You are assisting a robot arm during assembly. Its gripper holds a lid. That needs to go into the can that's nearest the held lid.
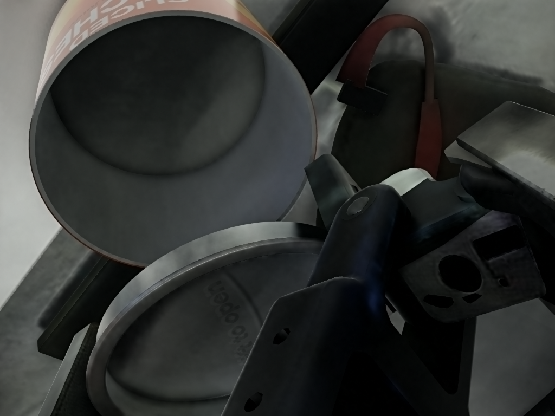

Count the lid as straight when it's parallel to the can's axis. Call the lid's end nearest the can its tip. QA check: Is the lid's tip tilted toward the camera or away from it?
The tip is tilted 13° toward the camera.
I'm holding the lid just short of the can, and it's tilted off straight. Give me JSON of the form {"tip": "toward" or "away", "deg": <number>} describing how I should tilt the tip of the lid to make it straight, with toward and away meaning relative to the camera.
{"tip": "away", "deg": 13}
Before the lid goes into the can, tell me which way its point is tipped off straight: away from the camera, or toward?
Toward
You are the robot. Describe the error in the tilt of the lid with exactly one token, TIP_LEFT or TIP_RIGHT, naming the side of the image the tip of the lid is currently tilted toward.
TIP_LEFT
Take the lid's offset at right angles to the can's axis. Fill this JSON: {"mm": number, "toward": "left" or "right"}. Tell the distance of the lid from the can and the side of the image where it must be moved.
{"mm": 2.0, "toward": "left"}
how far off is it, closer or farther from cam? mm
farther, 31.3 mm
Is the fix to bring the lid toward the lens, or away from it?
Toward the lens, 31.3 mm.
